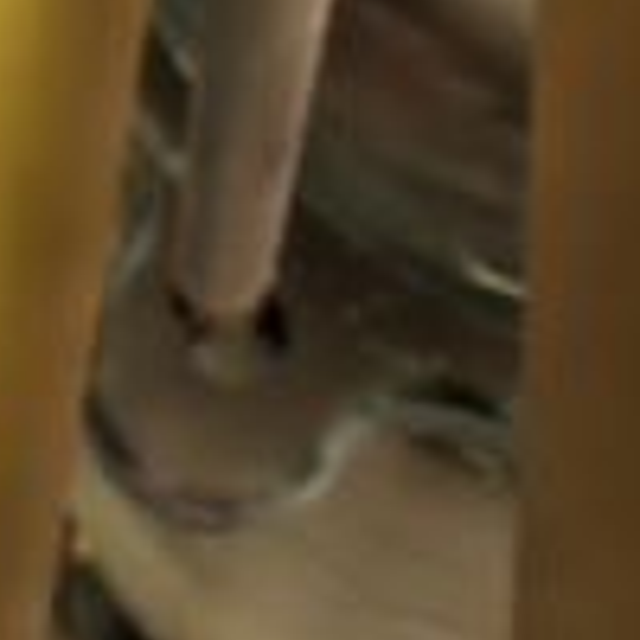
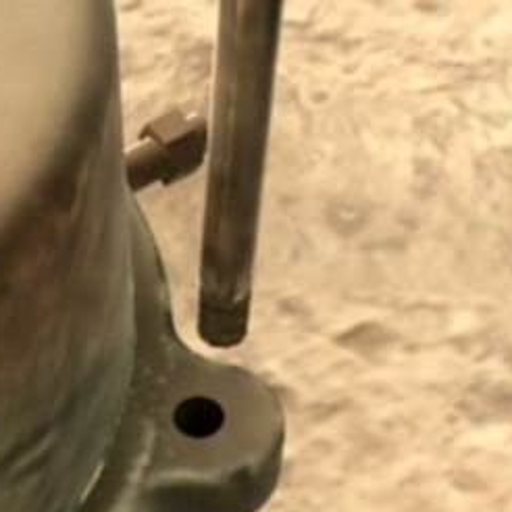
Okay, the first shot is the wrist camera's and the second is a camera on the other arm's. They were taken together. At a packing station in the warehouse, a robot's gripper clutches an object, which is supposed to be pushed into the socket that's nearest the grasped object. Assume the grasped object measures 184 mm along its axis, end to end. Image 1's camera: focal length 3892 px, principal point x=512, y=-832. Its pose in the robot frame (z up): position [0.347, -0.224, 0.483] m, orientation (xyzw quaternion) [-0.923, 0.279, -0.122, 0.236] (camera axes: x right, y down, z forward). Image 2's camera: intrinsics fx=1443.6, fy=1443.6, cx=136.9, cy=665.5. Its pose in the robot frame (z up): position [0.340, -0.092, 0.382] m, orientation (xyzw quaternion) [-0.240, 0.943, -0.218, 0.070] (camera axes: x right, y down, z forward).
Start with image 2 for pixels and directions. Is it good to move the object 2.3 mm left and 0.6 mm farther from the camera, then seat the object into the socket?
Yes. It's already straight, so go ahead.
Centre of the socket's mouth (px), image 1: x=238, y=334
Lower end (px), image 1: x=217, y=295
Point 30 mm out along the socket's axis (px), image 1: x=257, y=194
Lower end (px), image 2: x=221, y=332
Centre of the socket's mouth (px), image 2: x=198, y=417
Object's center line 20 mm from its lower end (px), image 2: x=234, y=184
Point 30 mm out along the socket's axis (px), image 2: x=201, y=228
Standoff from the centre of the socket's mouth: 15.7 mm
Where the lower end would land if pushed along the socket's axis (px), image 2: x=218, y=422
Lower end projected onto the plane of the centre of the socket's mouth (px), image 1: x=210, y=362
